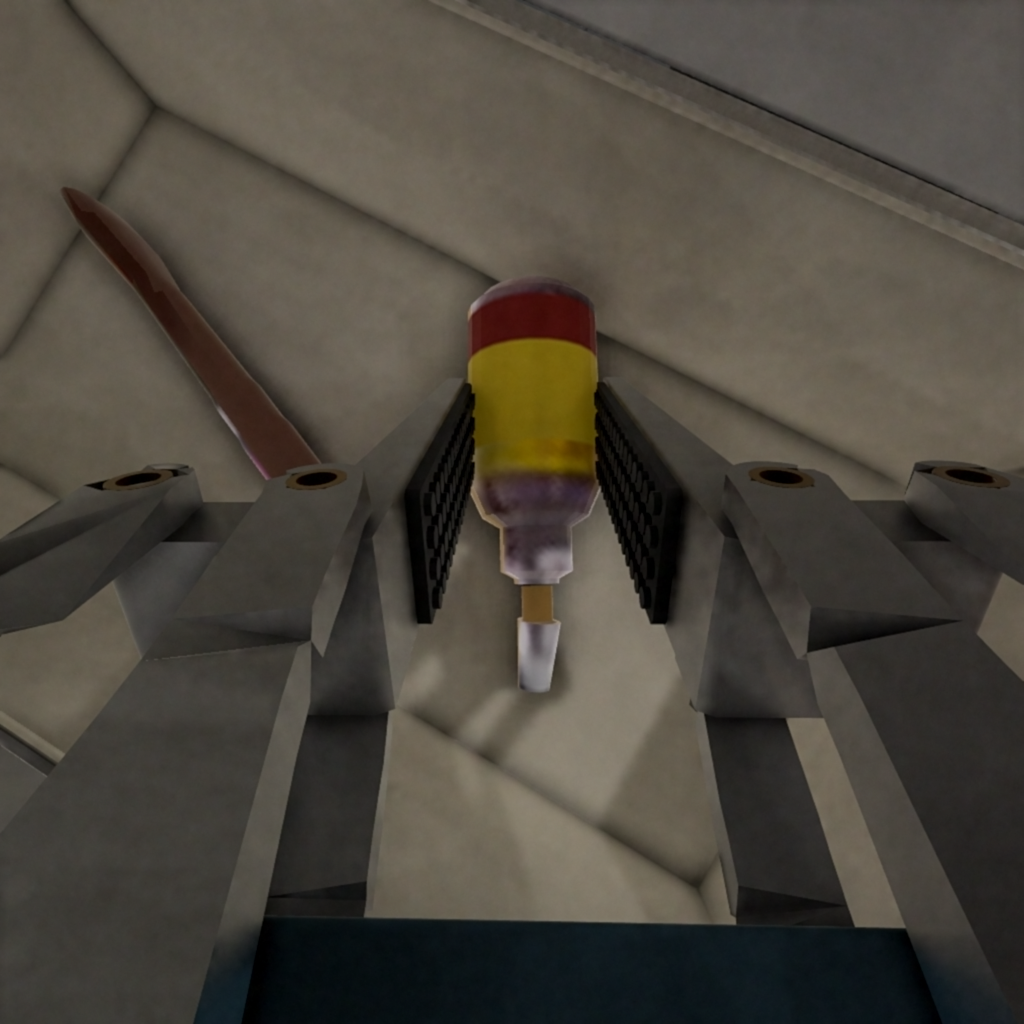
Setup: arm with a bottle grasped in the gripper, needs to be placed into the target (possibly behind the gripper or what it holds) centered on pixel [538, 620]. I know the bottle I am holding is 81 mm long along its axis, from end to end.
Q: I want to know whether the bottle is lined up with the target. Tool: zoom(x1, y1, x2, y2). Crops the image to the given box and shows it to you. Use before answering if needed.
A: zoom(440, 480, 610, 650)
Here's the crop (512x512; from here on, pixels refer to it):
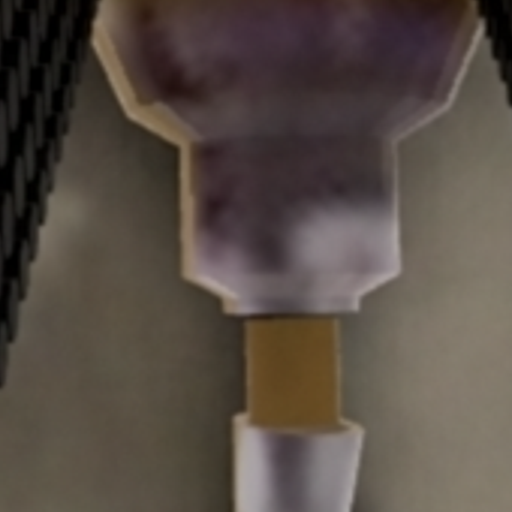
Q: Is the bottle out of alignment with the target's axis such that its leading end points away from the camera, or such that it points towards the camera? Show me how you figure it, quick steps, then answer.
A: If it were straight, the bottle would be seen about 81° from end-on
It's seen about 85° from end-on
Its tail end leans 85 - 81 = 4° away from the camera, so its leading end points towards the camera
Answer: towards
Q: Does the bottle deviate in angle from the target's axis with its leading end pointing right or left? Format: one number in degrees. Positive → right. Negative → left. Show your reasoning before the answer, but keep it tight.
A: Leading end at (294, 423)
30 mm back along its center line: (286, 52)
If it were straight, that would be at (323, 50)
The difference has a component of 36.9 px left
At about 12.28 px/mm, that's 36.9 / 12.28 = 3.0 mm
Its tail end leans asin(3.0 / 30) = 6° that way, so its leading end points right
Answer: 6
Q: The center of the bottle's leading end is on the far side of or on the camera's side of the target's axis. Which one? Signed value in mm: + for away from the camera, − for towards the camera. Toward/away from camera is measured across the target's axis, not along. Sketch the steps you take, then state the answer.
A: Leading end at (294, 423), target at (298, 424)
Gap along the axis ≈ 0.6 mm
Pushed straight in, it lands at (293, 430)
Its miss has a component of 6.8 px towards the camera
Scale that way ≈ 2.0 px/mm
Offset = 6.8 / 2.0 = 3.4 mm
Answer: -3.4
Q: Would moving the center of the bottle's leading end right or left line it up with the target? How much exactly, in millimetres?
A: right, 0.3 mm
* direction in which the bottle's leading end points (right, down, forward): [0.02, 0.99, -0.12]
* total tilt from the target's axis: 7°
